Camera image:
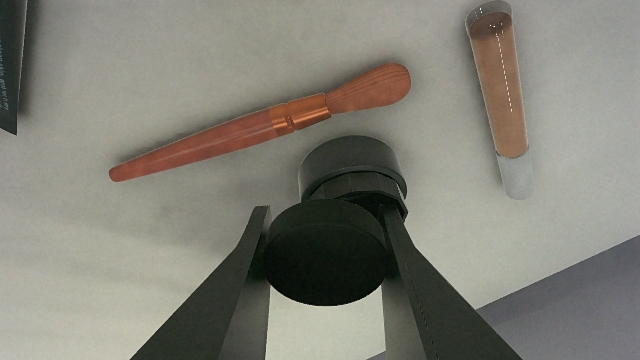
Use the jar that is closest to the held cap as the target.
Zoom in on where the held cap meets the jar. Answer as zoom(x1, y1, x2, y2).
zoom(180, 90, 440, 350)
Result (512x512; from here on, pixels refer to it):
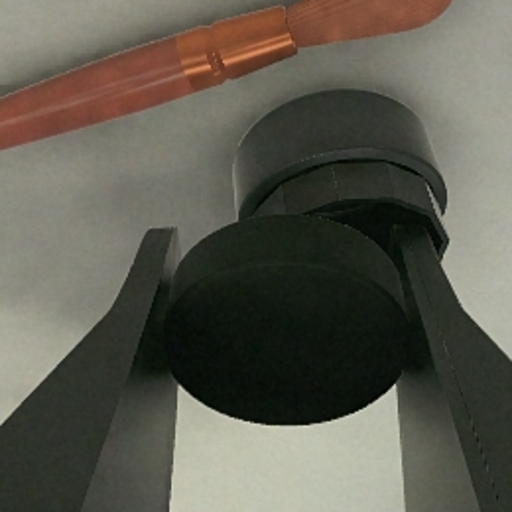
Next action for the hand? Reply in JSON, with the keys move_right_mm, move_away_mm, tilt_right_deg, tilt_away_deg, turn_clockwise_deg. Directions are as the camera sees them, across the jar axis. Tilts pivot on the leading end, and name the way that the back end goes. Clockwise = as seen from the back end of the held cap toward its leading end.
{"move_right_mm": 14.8, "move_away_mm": -0.4, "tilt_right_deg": 5, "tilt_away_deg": 14, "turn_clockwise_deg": 0}
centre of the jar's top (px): x=351, y=259
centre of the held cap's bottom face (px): x=286, y=302
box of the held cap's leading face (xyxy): [170, 212, 403, 377]
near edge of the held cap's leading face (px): x=269, y=212
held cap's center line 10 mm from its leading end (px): x=286, y=340
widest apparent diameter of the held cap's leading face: 233 px
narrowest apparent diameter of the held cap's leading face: 164 px
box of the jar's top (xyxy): [255, 197, 447, 309]
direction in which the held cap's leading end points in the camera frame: [0.01, -0.59, 0.81]
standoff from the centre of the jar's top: 7.6 mm
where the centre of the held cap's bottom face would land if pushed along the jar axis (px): x=282, y=271
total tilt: 14 deg
